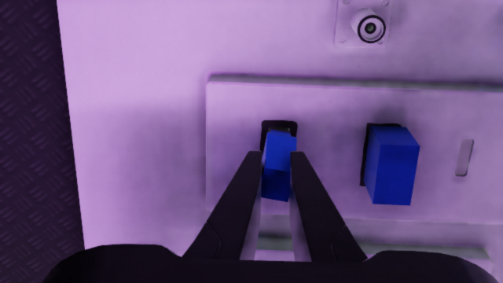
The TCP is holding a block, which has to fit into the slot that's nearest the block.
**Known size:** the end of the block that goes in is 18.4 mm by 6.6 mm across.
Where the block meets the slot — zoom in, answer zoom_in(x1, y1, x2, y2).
zoom_in(230, 100, 360, 230)
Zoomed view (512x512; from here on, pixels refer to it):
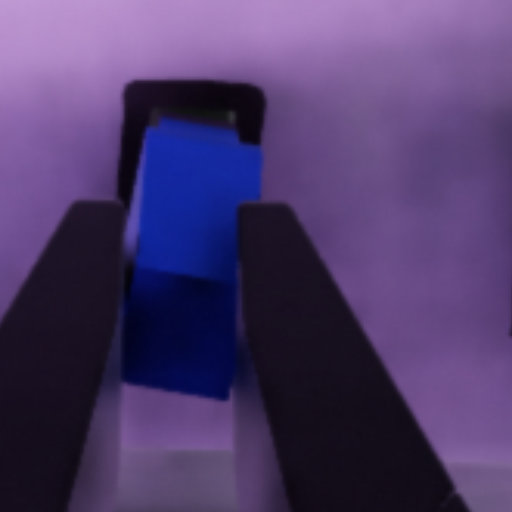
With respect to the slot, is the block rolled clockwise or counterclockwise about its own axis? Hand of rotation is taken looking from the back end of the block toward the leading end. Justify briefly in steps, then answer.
Across its leading end, its midline runs from [141, 207] to [215, 220]
Matched to the slot, that would run from [140, 212] to [215, 215]
So it's rolled about 8° clockwise
So: Clockwise
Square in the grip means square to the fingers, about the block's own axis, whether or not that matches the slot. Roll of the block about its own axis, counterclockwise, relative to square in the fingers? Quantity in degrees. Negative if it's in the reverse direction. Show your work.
Across its leading end, its midline runs from [141, 207] to [215, 220]
Square in the fingers, that would run from [140, 213] to [216, 214]
So it's rolled about 10° clockwise
So: -10
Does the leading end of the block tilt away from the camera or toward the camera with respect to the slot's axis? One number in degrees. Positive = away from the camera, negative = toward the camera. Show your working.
Leading end at [178, 214]
20 mm back along its center line: [181, 303]
If it were straight, that would be at [180, 318]
The difference has a component of 14.7 px toward the camera
At about 11.38 px/mm, that's 14.7 / 11.38 = 1.3 mm
Its back end leans asin(1.3 / 20) = 4° that way, so its leading end points away from the camera
So: 4
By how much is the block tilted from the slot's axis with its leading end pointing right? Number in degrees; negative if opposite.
0
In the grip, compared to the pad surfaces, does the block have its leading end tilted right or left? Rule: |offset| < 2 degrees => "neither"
neither
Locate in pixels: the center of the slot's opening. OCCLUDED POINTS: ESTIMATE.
[187, 210]
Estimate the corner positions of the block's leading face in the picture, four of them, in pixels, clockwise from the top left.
[160, 109], [236, 122], [195, 315], [122, 302]
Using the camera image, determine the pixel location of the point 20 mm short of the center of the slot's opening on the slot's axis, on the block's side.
[190, 313]
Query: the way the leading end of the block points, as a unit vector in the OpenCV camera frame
[0.03, -0.33, 0.94]
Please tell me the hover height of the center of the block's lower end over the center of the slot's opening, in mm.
1.7 mm
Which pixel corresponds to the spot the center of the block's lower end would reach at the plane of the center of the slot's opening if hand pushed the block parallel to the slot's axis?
[178, 206]
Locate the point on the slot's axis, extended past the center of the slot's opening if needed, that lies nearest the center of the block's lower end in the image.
[187, 218]
